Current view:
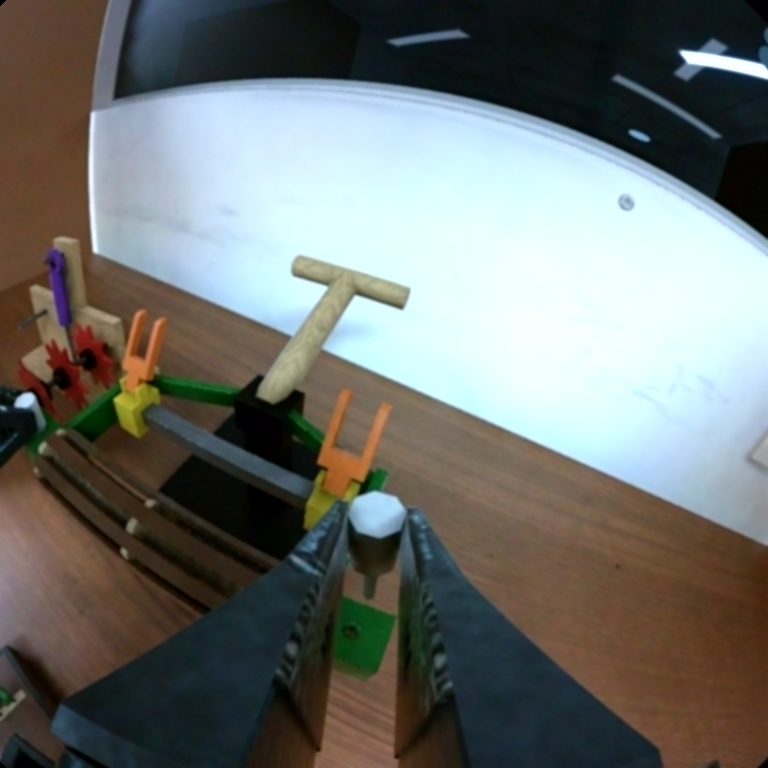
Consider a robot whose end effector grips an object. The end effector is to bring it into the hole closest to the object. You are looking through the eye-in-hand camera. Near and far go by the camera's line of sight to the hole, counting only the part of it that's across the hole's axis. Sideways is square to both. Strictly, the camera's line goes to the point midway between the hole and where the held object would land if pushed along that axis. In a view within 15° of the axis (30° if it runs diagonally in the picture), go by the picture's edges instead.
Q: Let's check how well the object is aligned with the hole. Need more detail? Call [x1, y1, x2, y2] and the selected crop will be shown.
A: [310, 540, 430, 660]
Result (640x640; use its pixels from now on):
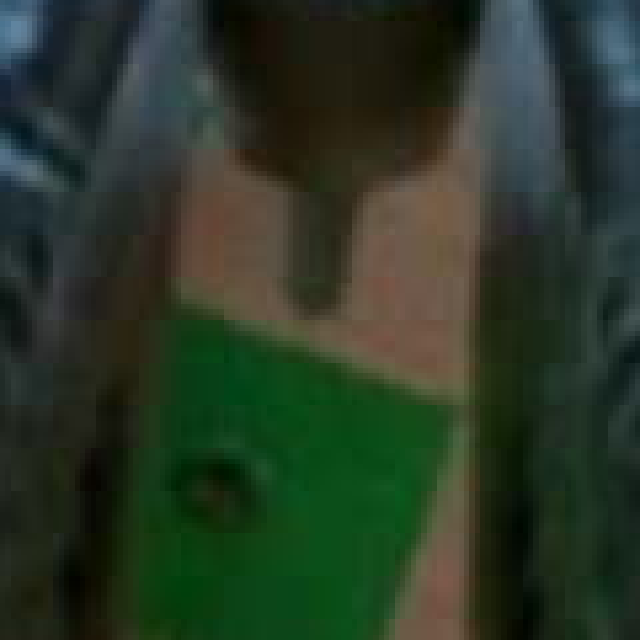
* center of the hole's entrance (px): (221, 483)
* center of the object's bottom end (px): (313, 311)
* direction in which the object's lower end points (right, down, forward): [-0.07, 0.83, 0.55]
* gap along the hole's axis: 26.2 mm
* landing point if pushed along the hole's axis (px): (253, 420)
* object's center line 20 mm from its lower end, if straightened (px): (373, 199)
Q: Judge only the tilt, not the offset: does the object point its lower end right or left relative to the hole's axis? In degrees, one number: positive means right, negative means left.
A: 8
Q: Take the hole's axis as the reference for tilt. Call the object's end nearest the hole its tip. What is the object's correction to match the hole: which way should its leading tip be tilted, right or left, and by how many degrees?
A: Left, 8 degrees
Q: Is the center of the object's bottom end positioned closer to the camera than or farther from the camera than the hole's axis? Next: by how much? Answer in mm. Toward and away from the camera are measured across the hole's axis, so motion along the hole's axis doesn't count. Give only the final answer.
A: 6.2 mm farther
